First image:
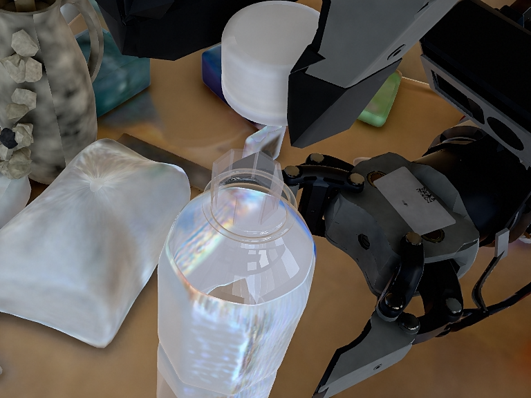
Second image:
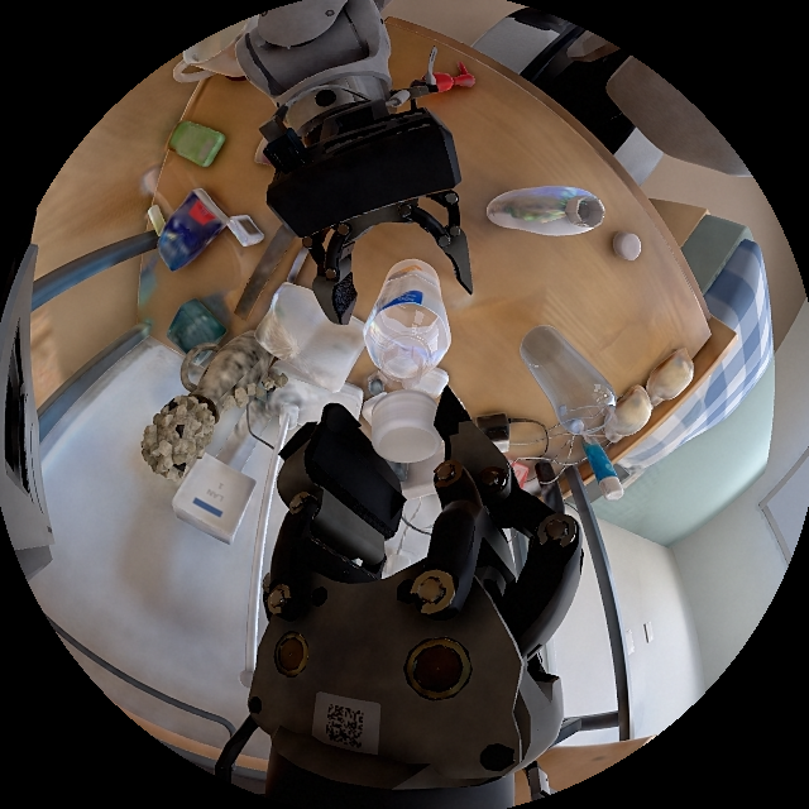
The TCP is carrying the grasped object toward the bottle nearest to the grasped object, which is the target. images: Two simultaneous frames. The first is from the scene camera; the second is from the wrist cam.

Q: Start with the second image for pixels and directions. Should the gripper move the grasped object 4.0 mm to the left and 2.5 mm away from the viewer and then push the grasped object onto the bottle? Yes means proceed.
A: No. Tilt the grasped object's tail end 6 degrees to the left and 8 degrees toward the viewer, pivoting on its leading end. Then make that move, and slide it straight on.
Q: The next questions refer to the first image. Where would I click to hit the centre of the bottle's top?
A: (248, 172)
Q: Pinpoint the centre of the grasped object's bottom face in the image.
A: (276, 85)
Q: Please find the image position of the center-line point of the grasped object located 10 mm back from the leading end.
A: (278, 57)
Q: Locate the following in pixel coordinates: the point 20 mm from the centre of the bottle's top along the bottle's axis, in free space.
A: (256, 126)
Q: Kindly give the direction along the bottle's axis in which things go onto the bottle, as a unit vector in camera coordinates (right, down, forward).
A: [-0.14, 0.66, 0.74]
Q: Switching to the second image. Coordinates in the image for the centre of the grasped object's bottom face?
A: (405, 413)
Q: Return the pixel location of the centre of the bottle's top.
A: (401, 373)
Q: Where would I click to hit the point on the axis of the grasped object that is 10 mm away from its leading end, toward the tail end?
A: (406, 431)
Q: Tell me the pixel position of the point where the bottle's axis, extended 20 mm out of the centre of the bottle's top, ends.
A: (398, 393)
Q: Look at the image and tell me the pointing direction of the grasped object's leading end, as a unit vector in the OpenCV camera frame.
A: [-0.05, -0.71, 0.70]
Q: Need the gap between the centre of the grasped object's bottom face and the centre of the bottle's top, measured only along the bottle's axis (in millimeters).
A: 38.1
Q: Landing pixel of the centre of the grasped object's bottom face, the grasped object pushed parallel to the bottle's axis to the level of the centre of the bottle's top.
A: (408, 370)
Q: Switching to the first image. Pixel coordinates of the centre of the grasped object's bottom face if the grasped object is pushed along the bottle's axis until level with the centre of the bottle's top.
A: (258, 181)
